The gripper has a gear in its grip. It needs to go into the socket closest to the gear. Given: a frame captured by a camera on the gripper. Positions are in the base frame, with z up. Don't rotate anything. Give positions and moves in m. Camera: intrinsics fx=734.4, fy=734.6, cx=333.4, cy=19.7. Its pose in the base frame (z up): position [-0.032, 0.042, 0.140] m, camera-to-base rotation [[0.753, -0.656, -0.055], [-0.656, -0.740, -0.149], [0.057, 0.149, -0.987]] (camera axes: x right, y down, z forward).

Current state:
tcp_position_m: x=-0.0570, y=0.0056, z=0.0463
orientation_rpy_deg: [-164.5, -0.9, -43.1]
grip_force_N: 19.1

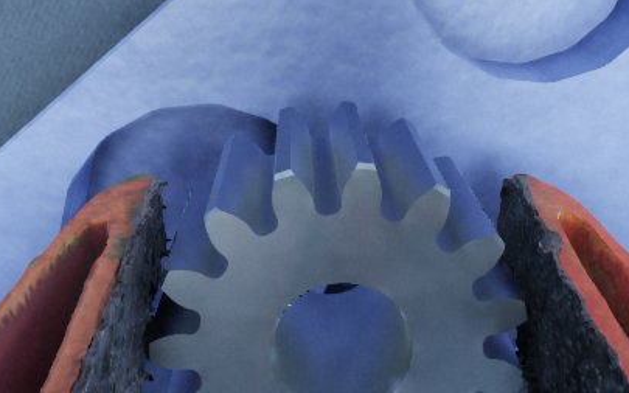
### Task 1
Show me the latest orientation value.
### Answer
[-164.5, -0.9, -43.1]
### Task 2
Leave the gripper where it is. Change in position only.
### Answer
x=0.0000, y=0.0000, z=0.0000
